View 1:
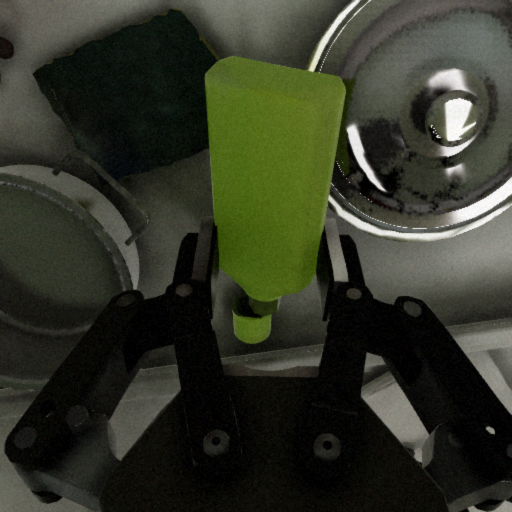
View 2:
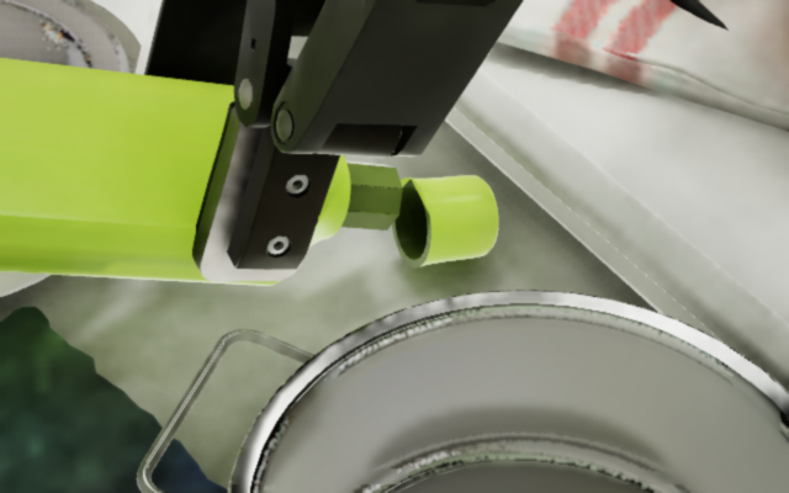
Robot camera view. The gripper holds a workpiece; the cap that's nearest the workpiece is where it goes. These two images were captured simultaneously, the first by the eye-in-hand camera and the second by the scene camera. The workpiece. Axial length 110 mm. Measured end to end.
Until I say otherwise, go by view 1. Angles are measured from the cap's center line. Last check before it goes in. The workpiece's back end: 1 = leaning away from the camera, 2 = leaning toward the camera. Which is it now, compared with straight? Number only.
2

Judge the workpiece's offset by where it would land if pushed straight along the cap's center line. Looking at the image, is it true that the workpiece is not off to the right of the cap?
No

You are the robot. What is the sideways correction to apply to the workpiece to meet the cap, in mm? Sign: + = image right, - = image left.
-5.7 mm

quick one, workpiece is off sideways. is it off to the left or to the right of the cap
to the right

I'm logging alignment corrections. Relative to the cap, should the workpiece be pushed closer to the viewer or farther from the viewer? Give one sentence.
It should be pushed farther from the viewer.
